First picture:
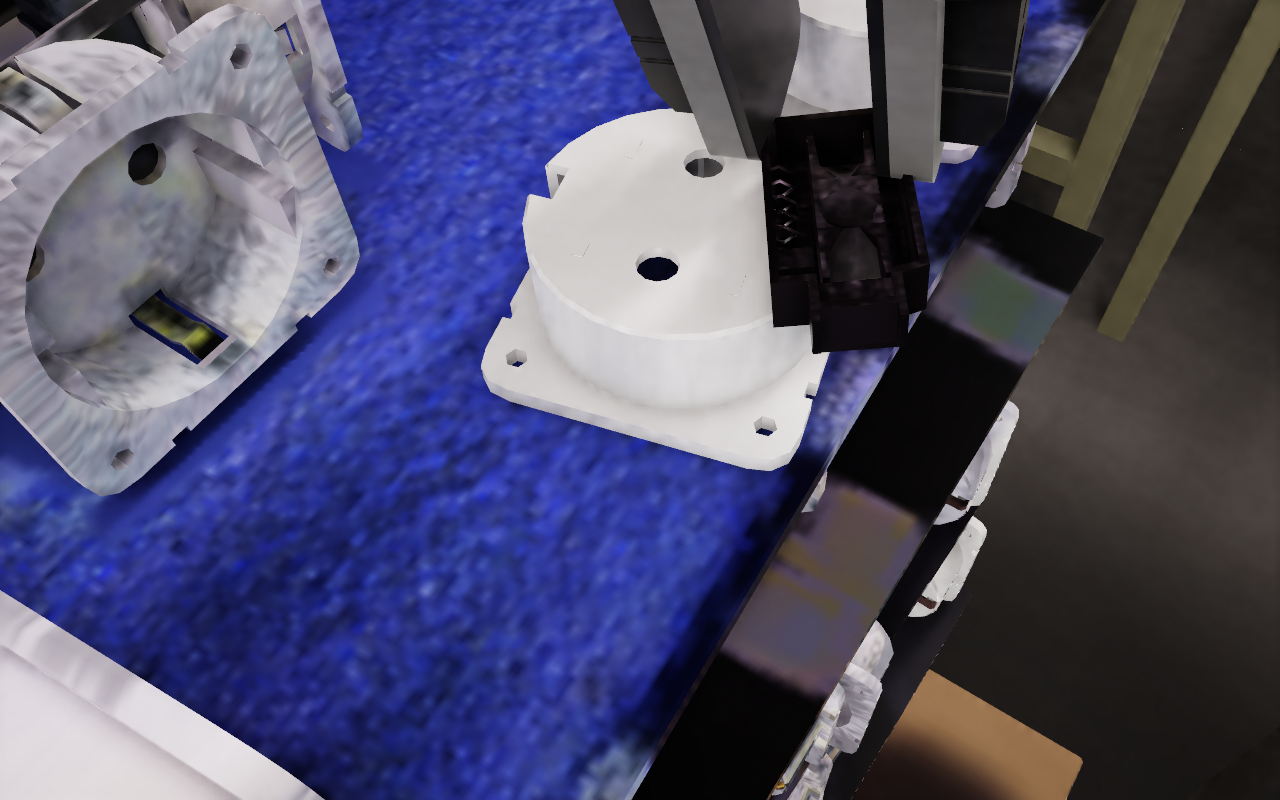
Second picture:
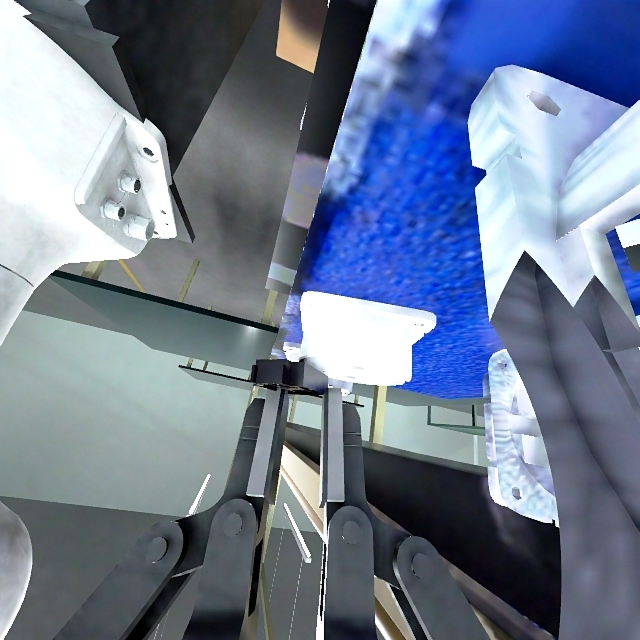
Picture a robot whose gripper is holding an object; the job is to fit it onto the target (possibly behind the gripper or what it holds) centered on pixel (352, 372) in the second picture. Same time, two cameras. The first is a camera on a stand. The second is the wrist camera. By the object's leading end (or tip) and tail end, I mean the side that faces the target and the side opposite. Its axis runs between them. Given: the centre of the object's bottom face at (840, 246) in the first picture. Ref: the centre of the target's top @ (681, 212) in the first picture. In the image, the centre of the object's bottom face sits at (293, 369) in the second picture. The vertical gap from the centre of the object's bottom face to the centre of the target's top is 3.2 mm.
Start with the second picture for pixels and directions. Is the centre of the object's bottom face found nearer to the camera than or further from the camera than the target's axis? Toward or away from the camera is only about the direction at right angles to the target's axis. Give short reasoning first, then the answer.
The second picture: leading end at (293, 369), target at (352, 372)
The first picture: leading end at (840, 246), target at (681, 212)
Let g be the gap along the axis, d the offset away from the second picture's camera, and s the offset to the right in the second picture
s ≈ -21.2 mm
In the second picture it looks 2.1 mm out along the axis: 0.98 g + 0.2 d + 0.02 s = 2.1
In the first picture it looks -4.2 mm out along the axis: 0.7 g + 0.68 d + 0.22 s = -4.2
Solving: g = 3.1 mm, d = -2.5 mm
Answer: nearer
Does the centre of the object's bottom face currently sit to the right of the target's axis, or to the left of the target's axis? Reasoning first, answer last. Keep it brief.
Leading end at (293, 369), target at (352, 372)
Gap along the axis ≈ 3.2 mm
Pushed straight on, it lands at (295, 360)
Its miss has a component of 57.8 px to the left
Scale that way ≈ 2.73 px/mm
Offset = 57.8 / 2.73 = 21.2 mm
Answer: left
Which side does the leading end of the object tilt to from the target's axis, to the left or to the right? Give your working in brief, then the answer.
Leading end at (293, 369)
10 mm back along its center line: (291, 398)
If it were straight, that would be at (287, 397)
The difference has a component of 3.7 px to the right
At about 2.87 px/mm, that's 3.7 / 2.87 = 1.3 mm
Its tail end leans asin(1.3 / 10) = 7° that way, so its leading end points to the left
Answer: left
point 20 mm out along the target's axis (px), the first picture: (682, 88)
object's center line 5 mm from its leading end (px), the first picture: (840, 216)
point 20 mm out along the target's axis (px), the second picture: (344, 430)
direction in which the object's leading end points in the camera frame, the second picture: [0.05, -0.94, 0.35]
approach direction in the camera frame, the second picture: [0.18, -0.91, 0.36]
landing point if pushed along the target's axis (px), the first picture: (837, 264)
